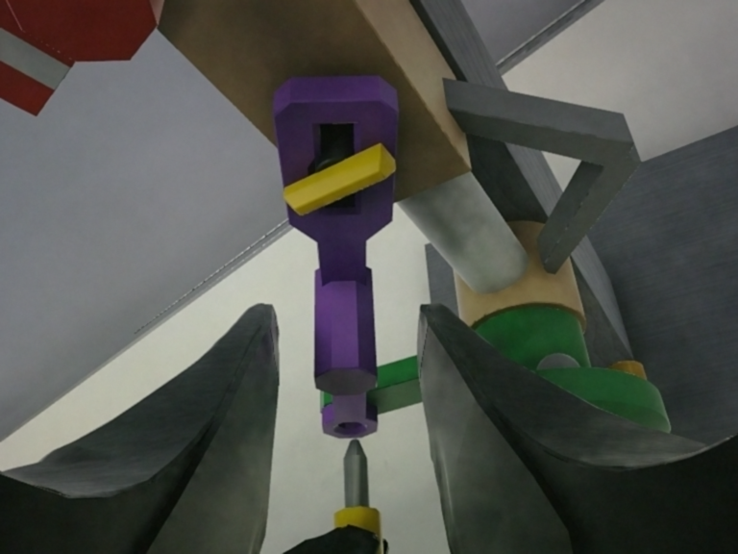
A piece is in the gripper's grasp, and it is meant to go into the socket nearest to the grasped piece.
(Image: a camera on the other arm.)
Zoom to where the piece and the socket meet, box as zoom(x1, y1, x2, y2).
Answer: zoom(270, 374, 450, 554)
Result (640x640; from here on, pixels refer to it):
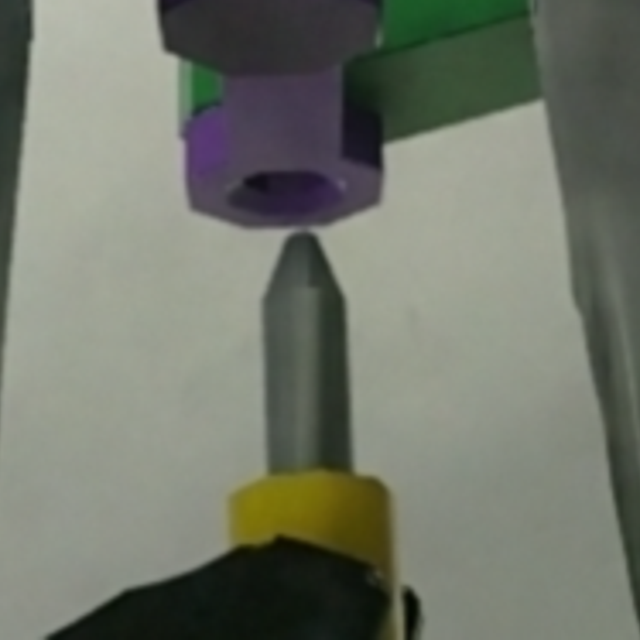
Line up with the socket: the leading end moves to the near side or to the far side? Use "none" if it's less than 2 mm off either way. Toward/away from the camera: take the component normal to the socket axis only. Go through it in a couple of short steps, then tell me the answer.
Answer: Leading end at (301, 234), socket at (285, 192)
Gap along the axis ≈ 5.4 mm
Pushed straight in, it lands at (299, 176)
Its miss has a component of 15.8 px to the near side
Scale that way ≈ 4.29 px/mm
Offset = 15.8 / 4.29 = 3.7 mm
Answer: far side
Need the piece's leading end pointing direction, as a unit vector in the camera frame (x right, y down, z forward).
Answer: [-0.05, -0.83, 0.55]
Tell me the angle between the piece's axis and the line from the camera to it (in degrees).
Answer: 70°
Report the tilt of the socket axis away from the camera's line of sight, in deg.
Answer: 68°
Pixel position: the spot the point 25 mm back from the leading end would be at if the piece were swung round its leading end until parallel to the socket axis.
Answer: (313, 528)
